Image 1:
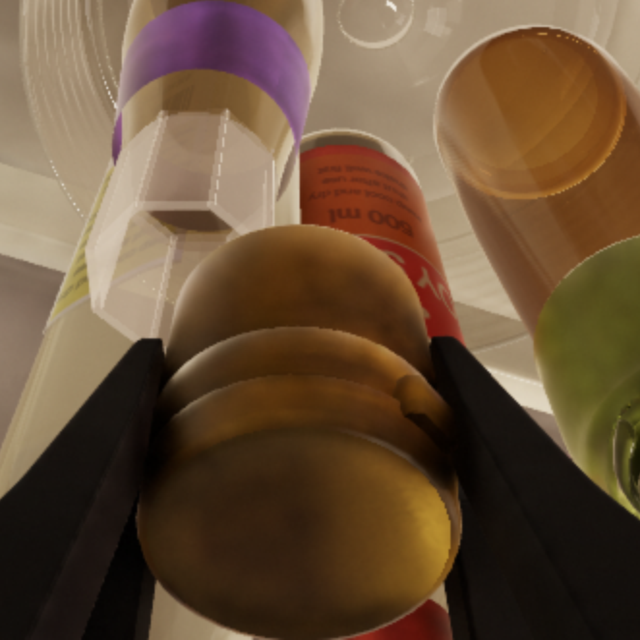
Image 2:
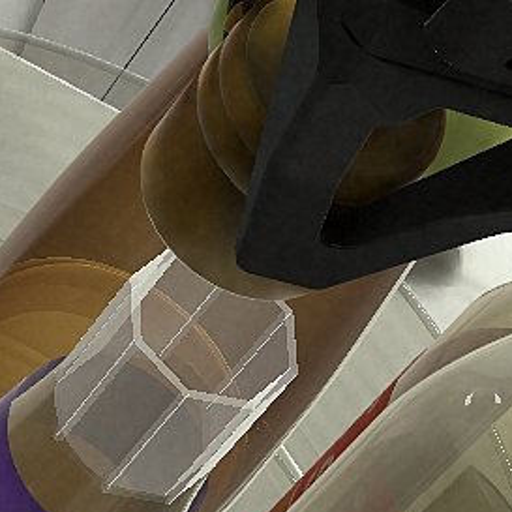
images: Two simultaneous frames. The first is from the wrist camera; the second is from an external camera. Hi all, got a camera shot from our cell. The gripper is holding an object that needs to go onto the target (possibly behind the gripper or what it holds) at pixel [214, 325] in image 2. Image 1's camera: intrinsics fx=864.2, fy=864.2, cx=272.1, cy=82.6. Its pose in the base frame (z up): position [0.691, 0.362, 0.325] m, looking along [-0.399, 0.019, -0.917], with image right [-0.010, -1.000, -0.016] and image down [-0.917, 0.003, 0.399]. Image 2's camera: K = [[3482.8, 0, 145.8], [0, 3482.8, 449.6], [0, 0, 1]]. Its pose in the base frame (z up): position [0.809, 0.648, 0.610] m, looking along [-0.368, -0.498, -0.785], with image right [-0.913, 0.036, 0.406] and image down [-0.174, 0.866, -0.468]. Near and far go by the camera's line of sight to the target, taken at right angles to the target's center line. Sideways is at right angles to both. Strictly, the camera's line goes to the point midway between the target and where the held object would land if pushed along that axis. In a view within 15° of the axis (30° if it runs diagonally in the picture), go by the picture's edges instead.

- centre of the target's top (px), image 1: (179, 280)
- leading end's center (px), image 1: (298, 326)
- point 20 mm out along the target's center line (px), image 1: (161, 379)
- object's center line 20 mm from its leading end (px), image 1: (298, 441)
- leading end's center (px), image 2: (242, 203)
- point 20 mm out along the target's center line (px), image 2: (273, 255)
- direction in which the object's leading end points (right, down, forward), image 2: [-0.41, 0.46, 0.79]
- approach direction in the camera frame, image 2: [-0.41, 0.47, 0.78]
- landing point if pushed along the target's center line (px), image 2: (219, 231)
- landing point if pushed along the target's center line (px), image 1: (297, 290)
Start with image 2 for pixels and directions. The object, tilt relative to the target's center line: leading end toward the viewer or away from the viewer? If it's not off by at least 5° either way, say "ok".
ok
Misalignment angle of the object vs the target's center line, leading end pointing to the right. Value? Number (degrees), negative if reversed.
-0.7
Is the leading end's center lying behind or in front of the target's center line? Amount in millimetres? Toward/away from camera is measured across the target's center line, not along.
14.9 mm behind
